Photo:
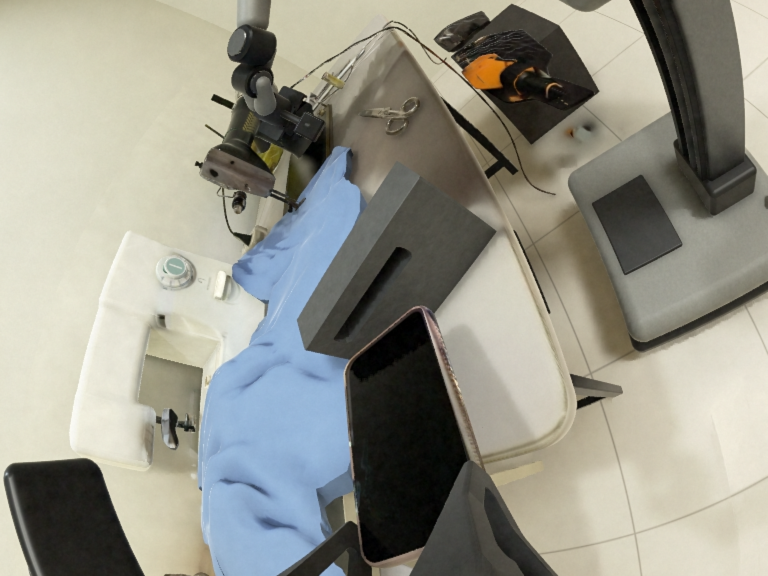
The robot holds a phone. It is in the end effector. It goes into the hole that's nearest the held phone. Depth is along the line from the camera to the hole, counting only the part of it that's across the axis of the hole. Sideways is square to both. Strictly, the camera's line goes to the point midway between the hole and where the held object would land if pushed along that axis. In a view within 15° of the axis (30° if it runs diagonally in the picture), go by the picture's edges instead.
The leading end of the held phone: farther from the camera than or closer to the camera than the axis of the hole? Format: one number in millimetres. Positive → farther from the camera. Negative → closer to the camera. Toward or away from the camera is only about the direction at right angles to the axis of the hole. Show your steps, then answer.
Leading end at (384, 336), hole at (371, 298)
Gap along the axis ≈ 15.7 mm
Pushed straight in, it lands at (377, 322)
Its miss has a component of 23.1 px farther from the camera
Scale that way ≈ 0.99 px/mm
Offset = 23.1 / 0.99 = 23.3 mm
=> +23.3

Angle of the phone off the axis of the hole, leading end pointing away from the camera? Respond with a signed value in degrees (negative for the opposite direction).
+9

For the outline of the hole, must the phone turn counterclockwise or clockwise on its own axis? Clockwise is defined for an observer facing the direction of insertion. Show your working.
Across its leading end, its midline runs from (354, 361) to (418, 308)
Matched to the hole, that would run from (360, 364) to (411, 304)
So it's rolled about 11° clockwise
=> counterclockwise

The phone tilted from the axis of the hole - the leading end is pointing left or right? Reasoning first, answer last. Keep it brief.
Leading end at (384, 336)
50 mm back along its center line: (394, 390)
If it were straight, that would be at (413, 389)
The difference has a component of 16.9 px left
At about 1.64 px/mm, that's 16.9 / 1.64 = 10.3 mm
Its rear end leans asin(10.3 / 50) = 12° that way, so its leading end points right
=> right

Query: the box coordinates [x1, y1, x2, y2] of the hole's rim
[333, 248, 411, 342]

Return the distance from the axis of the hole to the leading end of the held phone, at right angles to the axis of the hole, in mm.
23.9 mm
